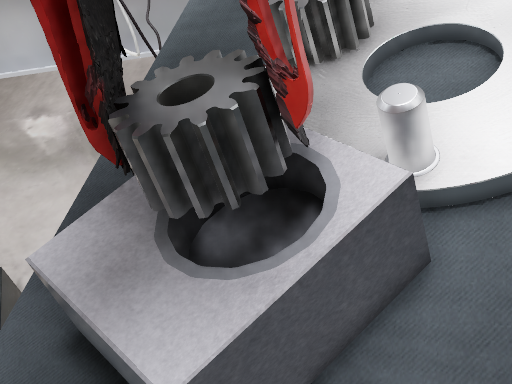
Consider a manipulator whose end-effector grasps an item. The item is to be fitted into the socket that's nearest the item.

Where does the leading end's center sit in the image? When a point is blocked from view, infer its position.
(218, 170)
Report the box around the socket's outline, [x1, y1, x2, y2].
[168, 150, 326, 267]
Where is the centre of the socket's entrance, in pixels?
(244, 204)
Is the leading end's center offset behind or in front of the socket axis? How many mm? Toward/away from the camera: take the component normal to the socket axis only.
10.5 mm behind
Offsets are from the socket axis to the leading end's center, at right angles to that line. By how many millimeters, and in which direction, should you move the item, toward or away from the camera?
10.5 mm toward the camera
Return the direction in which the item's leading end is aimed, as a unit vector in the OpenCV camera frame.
[0.29, 0.78, 0.55]
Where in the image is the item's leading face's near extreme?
(235, 210)
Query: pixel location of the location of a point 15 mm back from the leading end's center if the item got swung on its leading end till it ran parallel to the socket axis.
(199, 127)
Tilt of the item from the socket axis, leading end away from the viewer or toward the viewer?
Toward
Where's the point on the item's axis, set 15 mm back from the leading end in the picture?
(199, 124)
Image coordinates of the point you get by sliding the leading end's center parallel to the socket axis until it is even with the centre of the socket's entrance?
(225, 186)
